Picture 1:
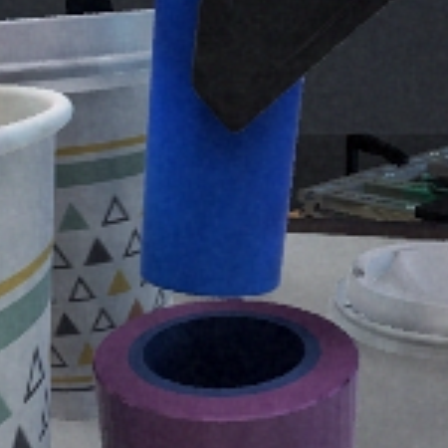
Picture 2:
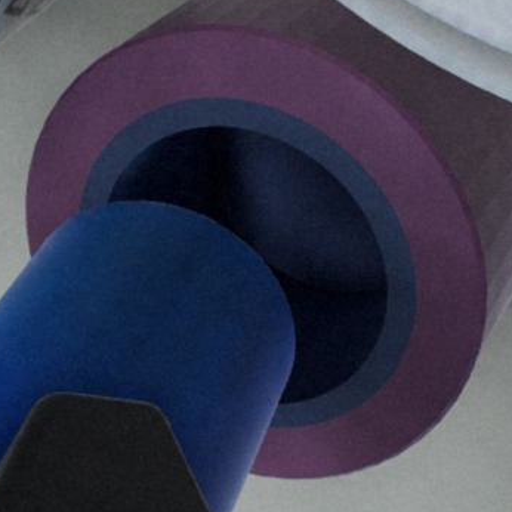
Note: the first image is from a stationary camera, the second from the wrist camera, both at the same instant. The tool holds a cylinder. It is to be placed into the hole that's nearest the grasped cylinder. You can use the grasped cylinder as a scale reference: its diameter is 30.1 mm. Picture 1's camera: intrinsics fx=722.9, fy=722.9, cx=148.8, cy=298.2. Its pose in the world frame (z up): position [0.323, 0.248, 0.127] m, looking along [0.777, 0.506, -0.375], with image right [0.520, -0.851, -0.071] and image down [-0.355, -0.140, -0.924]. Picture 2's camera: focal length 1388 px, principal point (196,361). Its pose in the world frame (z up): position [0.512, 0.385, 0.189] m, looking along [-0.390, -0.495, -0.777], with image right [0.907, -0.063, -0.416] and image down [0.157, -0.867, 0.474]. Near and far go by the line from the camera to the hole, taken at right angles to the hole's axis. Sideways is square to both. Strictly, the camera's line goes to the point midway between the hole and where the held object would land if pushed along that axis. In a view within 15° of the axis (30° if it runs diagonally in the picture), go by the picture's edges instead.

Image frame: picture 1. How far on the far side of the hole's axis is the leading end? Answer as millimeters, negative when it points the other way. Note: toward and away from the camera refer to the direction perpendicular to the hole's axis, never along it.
-0.8

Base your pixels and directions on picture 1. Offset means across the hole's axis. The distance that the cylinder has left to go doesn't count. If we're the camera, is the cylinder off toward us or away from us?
toward us

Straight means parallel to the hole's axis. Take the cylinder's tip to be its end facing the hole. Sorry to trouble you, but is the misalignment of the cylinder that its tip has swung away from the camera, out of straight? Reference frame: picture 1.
No

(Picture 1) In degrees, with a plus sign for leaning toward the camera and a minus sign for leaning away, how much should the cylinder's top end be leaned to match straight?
+6°

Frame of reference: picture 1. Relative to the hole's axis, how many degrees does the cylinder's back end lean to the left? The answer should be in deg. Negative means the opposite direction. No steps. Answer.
-7

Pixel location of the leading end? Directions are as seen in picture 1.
(209,278)

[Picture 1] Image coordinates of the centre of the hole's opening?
(223,348)

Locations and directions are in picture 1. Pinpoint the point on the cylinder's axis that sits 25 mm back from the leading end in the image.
(219,158)

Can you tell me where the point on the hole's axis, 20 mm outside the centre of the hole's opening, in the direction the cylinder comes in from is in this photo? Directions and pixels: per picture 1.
(219,263)

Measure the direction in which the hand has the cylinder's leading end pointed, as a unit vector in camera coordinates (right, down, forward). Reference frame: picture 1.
[-0.06, 0.96, 0.29]

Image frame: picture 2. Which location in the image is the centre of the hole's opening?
(239,271)

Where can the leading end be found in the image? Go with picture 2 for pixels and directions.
(159,322)

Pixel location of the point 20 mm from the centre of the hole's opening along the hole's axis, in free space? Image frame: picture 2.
(164,351)

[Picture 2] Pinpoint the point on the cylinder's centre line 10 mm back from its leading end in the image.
(130,374)

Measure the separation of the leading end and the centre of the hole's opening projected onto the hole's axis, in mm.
17.2 mm

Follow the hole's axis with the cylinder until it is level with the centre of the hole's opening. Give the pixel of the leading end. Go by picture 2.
(224,256)

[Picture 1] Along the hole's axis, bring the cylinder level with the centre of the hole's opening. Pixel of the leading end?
(212,350)
